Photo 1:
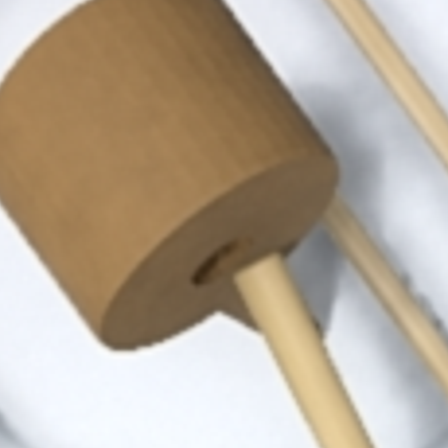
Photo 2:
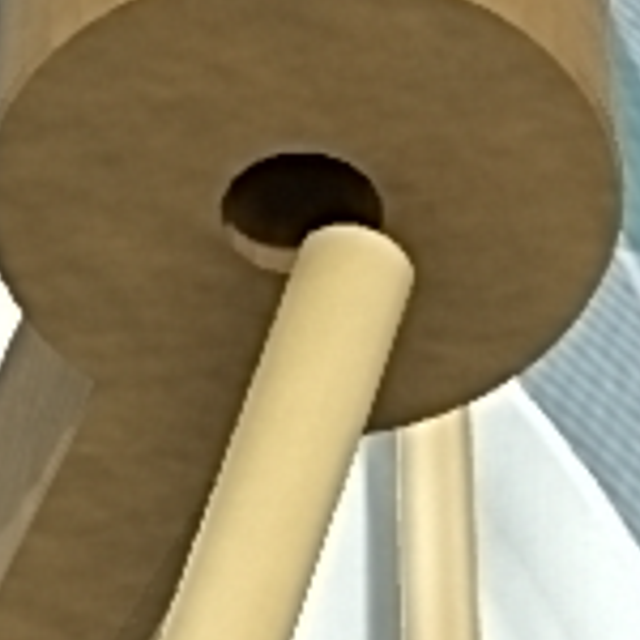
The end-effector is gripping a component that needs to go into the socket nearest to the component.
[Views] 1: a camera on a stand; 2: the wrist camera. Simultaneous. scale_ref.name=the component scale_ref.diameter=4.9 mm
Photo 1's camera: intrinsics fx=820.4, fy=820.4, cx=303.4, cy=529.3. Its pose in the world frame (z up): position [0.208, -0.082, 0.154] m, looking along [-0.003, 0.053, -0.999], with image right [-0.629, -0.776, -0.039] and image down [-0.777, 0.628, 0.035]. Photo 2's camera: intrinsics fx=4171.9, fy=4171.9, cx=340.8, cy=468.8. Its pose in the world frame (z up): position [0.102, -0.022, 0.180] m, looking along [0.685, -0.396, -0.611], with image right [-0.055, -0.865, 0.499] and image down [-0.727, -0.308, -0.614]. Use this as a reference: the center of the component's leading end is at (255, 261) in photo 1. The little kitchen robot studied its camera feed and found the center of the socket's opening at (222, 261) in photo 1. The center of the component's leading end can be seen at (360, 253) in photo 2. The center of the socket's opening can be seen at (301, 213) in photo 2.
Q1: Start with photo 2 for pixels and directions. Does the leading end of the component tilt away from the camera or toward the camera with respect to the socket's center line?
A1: Toward
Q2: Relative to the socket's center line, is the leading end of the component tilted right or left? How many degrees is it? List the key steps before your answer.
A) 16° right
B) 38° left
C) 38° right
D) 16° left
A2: Leading end at (360, 253)
10 mm back along its center line: (294, 443)
If it were straight, that would be at (362, 418)
The difference has a component of 68.1 px left
At about 24.42 px/mm, that's 68.1 / 24.42 = 2.8 mm
Its tail end leans asin(2.8 / 10) = 16° that way, so its leading end points right
Answer: A
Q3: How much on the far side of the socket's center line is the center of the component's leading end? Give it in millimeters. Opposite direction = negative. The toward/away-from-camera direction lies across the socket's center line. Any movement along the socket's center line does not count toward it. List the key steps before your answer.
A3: Photo 2: leading end at (360, 253), socket at (301, 213)
Photo 1: leading end at (255, 261), socket at (222, 261)
Let g be the gap along the axis, d the offset away from photo 2's camera, and s the offset to the right in photo 2
s ≈ 2.5 mm
In photo 2 it looks 1.7 mm out along the axis: 0.66 g + 0.75 d - 0.01 s = 1.7
In photo 1 it looks 1.8 mm out along the axis: 0.95 g + 0.27 d - 0.14 s = 1.8
Solving: g = 2.1 mm, d = 0.4 mm
Answer: 0.4
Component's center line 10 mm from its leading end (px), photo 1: (303, 359)
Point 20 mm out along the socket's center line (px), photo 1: (346, 435)
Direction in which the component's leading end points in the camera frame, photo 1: [-0.45, -0.83, -0.33]
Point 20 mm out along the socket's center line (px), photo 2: (300, 551)
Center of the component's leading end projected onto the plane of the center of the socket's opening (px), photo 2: (360, 220)
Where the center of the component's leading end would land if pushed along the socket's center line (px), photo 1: (241, 243)
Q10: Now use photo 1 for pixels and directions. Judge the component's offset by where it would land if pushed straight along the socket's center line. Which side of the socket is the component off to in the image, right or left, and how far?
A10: Right, 2.4 mm
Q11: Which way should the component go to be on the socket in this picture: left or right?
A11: left
